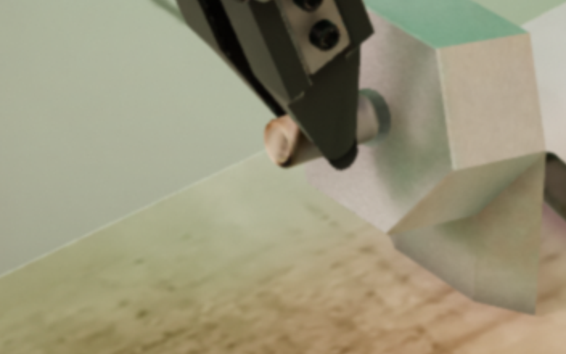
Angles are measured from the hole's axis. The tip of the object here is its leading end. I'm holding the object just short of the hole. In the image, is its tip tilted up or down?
Up
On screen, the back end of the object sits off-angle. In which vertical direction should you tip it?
Up
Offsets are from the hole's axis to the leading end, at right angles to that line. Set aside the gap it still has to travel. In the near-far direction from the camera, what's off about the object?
It's too near the camera.
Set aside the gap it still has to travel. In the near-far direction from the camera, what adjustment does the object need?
Move it farther from the camera.
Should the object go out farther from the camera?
Yes
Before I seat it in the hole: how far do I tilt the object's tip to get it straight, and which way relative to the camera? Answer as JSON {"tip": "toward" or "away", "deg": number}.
{"tip": "away", "deg": 10}
